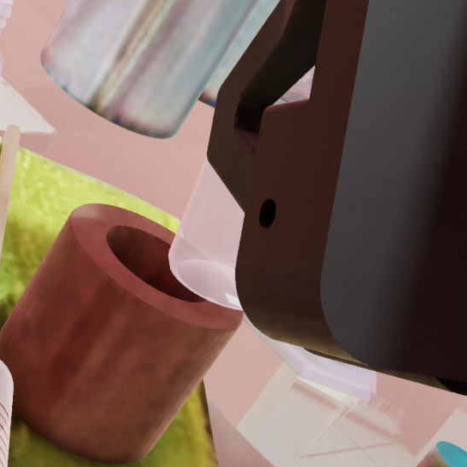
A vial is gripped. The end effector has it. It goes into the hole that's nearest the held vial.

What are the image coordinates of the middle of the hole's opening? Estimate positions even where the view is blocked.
[159, 262]

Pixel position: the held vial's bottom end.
[219, 282]

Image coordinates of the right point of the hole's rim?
[210, 297]

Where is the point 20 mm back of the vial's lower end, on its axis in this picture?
[257, 194]

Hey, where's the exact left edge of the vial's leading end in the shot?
[168, 259]

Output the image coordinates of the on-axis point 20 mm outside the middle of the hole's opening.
[211, 182]

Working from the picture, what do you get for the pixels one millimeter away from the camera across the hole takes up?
1.9

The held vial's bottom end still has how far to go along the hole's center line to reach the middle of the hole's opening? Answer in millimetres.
3.5 mm

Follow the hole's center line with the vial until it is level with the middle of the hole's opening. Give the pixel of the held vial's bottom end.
[210, 296]

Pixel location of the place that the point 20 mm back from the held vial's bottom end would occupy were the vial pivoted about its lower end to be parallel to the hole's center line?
[275, 202]

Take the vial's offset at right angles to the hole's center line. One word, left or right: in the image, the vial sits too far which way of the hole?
right

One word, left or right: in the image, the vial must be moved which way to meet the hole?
left

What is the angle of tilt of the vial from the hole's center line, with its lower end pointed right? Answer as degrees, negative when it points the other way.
10.7

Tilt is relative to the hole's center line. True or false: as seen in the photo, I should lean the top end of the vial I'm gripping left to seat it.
False

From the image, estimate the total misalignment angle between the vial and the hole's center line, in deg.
11.1
